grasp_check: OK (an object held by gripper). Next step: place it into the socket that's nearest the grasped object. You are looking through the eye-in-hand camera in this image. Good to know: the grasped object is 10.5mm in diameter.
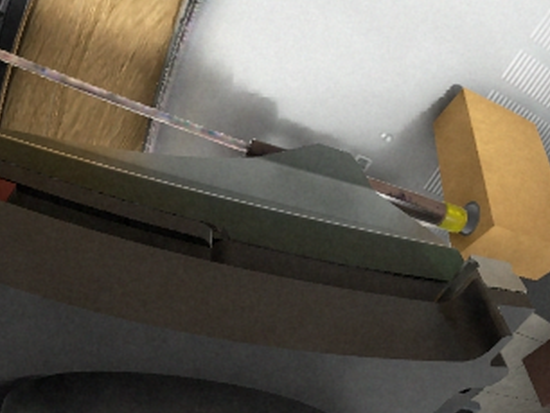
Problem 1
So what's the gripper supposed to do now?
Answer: Move the object 1.8 mm up in the image and 3.2 mm closer to the camera. Then push it straight in.

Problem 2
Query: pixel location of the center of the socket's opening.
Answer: (468, 218)

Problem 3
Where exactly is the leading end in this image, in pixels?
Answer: (461, 221)

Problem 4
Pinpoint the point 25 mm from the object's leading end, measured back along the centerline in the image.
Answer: (408, 203)

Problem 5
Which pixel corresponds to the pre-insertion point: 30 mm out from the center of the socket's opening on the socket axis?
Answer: (402, 197)

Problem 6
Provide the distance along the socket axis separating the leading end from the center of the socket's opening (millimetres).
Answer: 0.9

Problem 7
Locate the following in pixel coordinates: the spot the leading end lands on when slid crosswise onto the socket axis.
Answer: (467, 218)

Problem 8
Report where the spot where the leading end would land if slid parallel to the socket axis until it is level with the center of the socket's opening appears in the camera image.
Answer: (463, 221)

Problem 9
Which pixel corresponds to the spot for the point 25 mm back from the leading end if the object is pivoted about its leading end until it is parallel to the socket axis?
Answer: (407, 204)
